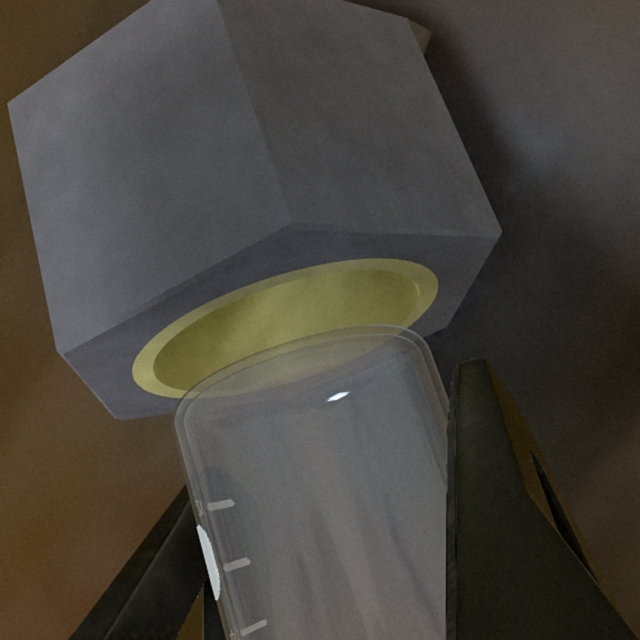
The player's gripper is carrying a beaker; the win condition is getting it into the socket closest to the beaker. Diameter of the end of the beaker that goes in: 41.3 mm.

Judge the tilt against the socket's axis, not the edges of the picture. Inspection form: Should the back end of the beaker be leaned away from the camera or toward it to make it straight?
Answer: The back end should be leaned 4° toward the camera.

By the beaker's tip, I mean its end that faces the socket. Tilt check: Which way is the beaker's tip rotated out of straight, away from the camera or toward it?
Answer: The tip is rotated 4° toward the camera.
